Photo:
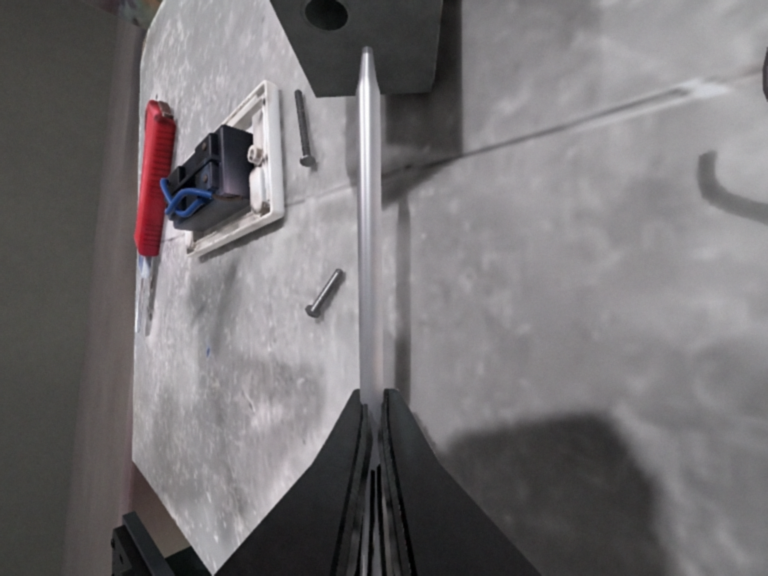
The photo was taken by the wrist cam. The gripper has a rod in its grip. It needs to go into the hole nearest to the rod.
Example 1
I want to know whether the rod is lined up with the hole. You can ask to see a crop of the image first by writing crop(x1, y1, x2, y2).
crop(270, 0, 520, 250)
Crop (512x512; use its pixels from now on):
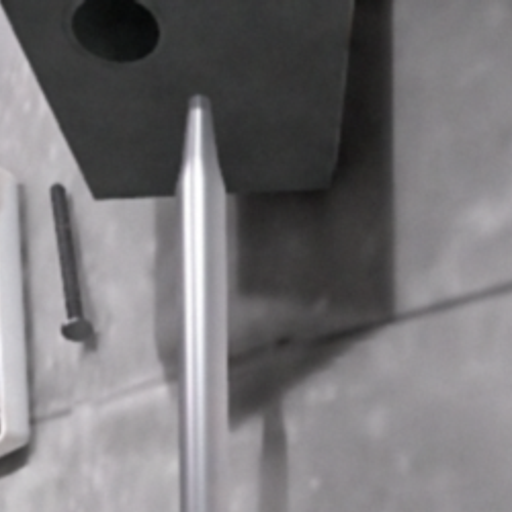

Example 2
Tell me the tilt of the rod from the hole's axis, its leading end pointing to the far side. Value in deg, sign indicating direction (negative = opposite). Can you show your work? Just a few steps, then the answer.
Leading end at x=199, y=101
30 mm back along its center line: x=202, y=367
If it were straight, that would be at x=201, y=361
The difference has a component of 6.5 px to the far side
At about 2.89 px/mm, that's 6.5 / 2.89 = 2.2 mm
Its tail end leans asin(2.2 / 30) = 4° that way, so its leading end points to the near side
Final answer: -4

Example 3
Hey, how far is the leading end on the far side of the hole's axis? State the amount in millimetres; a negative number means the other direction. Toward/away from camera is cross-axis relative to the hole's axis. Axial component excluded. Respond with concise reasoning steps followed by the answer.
Leading end at x=199, y=101, hole at x=116, y=30
Gap along the axis ≈ 7.5 mm
Pushed straight in, it lands at x=198, y=37
Its miss has a component of 0.7 px to the far side
Scale that way ≈ 6.8 px/mm
Offset = 0.7 / 6.8 = 0.1 mm
Final answer: +0.1

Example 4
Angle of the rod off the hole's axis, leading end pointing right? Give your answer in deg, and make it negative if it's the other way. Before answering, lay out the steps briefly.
Leading end at x=199, y=101
30 mm back along its center line: x=202, y=367
If it were straight, that would be at x=201, y=361
The difference has a component of 2.9 px right
At about 8.68 px/mm, that's 2.9 / 8.68 = 0.3 mm
Its tail end leans asin(0.3 / 30) = 1° that way, so its leading end points left
Final answer: -1
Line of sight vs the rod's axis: 59 degrees
